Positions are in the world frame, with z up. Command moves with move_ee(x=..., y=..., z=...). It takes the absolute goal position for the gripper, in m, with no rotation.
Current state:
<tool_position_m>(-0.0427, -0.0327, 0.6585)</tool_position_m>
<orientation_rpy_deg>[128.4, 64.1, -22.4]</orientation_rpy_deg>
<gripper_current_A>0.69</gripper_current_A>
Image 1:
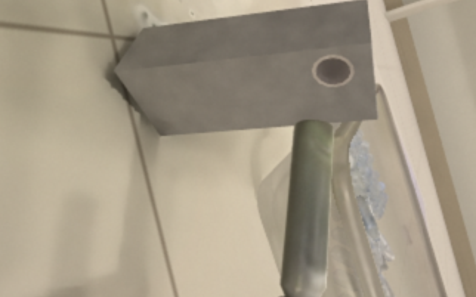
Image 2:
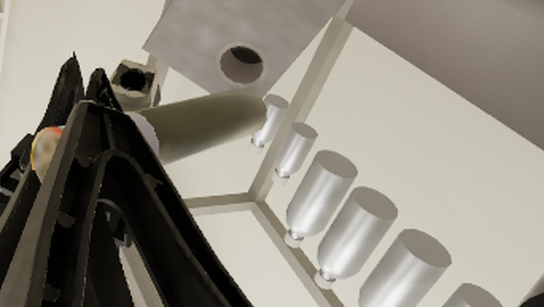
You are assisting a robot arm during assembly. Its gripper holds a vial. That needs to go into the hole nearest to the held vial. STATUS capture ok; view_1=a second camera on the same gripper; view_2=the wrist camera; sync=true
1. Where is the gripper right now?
(-0.0427, -0.0327, 0.6585)
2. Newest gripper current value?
0.69 A
